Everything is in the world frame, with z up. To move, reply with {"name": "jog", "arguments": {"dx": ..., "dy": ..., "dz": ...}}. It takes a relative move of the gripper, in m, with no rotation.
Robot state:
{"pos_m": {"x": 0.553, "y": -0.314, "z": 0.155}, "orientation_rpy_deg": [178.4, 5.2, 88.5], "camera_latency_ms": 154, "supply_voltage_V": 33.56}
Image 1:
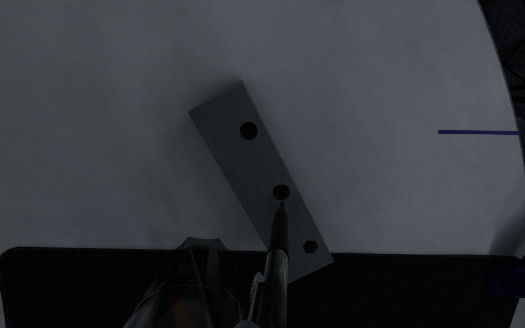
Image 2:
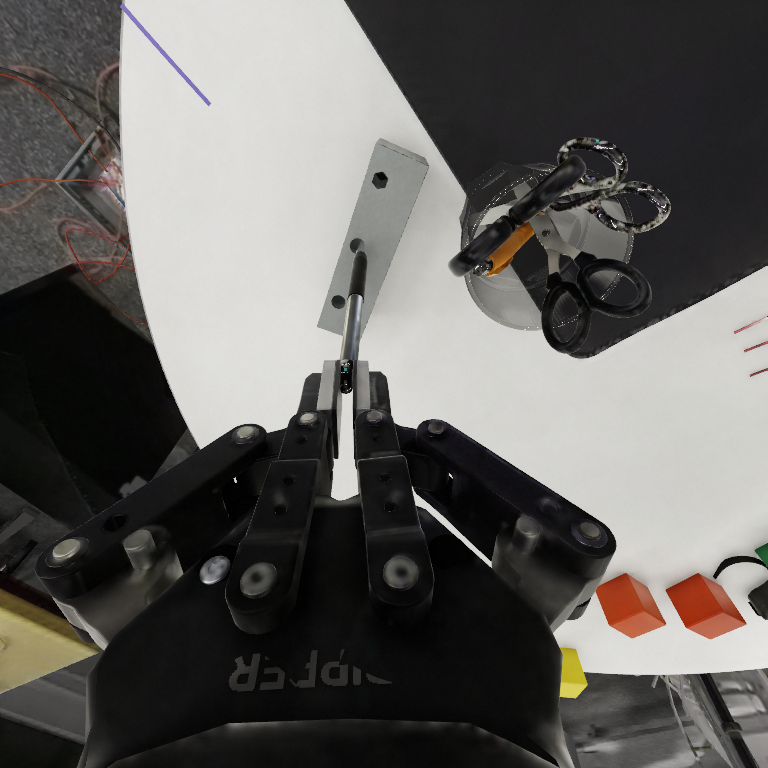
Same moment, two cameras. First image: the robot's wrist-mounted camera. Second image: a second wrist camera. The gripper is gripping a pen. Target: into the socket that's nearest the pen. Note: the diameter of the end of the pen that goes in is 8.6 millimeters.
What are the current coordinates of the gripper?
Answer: {"x": 0.553, "y": -0.314, "z": 0.155}

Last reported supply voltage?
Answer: 33.56 V
